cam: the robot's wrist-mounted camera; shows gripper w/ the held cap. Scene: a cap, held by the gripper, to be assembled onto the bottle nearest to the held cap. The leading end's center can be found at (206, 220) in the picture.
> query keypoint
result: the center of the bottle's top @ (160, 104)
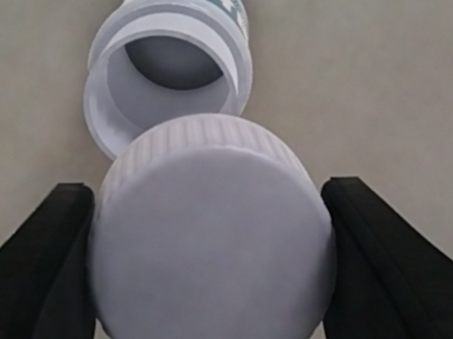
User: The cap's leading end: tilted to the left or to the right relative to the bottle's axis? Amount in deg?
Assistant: left, 4 degrees

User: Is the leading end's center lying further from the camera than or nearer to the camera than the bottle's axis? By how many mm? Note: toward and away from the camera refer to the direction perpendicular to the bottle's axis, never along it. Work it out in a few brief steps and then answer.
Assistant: Leading end at (206, 220), bottle at (160, 104)
Gap along the axis ≈ 30.1 mm
Pushed straight on, it lands at (211, 150)
Its miss has a component of 36.5 px further from the camera
Scale that way ≈ 4.74 px/mm
Offset = 36.5 / 4.74 = 7.7 mm
=> further, 7.7 mm

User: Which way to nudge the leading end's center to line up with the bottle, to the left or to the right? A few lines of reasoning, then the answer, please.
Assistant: Leading end at (206, 220), bottle at (160, 104)
Gap along the axis ≈ 30.1 mm
Pushed straight on, it lands at (211, 150)
Its miss has a component of 58.1 px to the right
Scale that way ≈ 4.99 px/mm
Offset = 58.1 / 4.99 = 11.6 mm
=> left

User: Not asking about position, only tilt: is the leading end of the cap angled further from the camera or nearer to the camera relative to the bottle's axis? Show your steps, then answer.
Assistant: Leading end at (206, 220)
10 mm back along its center line: (210, 245)
If it were straight, that would be at (203, 251)
The difference has a component of 7.2 px nearer to the camera
At about 6.2 px/mm, that's 7.2 / 6.2 = 1.2 mm
Its rear end leans asin(1.2 / 10) = 7° that way, so its leading end points further from the camera
=> further

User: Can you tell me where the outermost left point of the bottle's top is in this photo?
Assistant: (83, 91)

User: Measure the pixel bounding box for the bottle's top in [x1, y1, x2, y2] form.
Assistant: [83, 29, 237, 177]

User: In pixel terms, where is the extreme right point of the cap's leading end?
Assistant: (313, 236)

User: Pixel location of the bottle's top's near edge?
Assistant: (173, 29)

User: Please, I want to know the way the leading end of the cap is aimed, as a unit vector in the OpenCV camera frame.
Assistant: [-0.07, -0.08, 0.99]

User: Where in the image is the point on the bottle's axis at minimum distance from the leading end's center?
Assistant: (142, 164)
